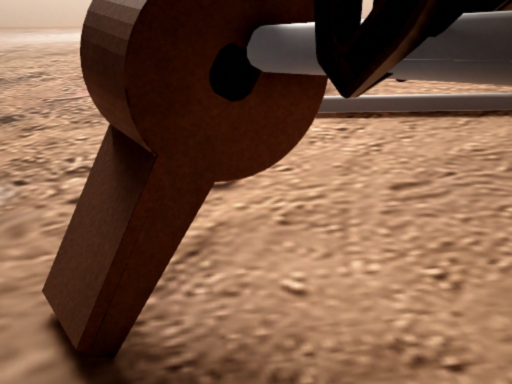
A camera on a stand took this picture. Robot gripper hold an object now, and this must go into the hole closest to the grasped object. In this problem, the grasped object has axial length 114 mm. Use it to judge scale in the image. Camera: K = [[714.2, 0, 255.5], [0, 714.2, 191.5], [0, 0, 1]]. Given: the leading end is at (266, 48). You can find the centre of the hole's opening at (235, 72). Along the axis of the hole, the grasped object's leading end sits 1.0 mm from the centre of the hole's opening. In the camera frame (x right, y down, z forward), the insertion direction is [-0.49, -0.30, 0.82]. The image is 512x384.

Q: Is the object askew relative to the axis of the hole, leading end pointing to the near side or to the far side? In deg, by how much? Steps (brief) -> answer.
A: Leading end at (266, 48)
50 mm back along its center line: (376, 48)
If it were straight, that would be at (378, 79)
The difference has a component of 9.8 px to the near side
At about 3.5 px/mm, that's 9.8 / 3.5 = 2.8 mm
Its tail end leans asin(2.8 / 50) = 3° that way, so its leading end points to the far side
Answer: far side, 3 deg
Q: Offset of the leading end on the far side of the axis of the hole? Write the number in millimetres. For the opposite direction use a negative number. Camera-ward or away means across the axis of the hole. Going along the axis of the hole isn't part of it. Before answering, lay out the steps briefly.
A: Leading end at (266, 48), hole at (235, 72)
Gap along the axis ≈ 1.0 mm
Pushed straight in, it lands at (264, 48)
Its miss has a component of 20.8 px to the far side
Scale that way ≈ 3.1 px/mm
Offset = 20.8 / 3.1 = 6.7 mm
Answer: 6.7
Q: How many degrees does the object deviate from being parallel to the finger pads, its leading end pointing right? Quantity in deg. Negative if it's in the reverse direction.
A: 0
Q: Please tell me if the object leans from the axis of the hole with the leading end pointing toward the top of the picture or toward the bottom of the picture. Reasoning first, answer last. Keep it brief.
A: Leading end at (266, 48)
50 mm back along its center line: (376, 48)
If it were straight, that would be at (378, 79)
The difference has a component of 29.2 px toward the top of the picture
At about 4.63 px/mm, that's 29.2 / 4.63 = 6.3 mm
Its tail end leans asin(6.3 / 50) = 7° that way, so its leading end points toward the bottom of the picture
Answer: down
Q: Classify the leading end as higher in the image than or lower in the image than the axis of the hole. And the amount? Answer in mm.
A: higher, 8.7 mm
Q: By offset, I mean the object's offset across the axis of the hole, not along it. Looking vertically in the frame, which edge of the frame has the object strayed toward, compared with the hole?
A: The top edge
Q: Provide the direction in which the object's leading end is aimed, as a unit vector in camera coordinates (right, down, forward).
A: [-0.47, -0.17, 0.86]
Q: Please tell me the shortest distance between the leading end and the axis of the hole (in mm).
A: 11.0 mm
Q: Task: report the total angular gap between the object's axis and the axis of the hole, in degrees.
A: 8 deg
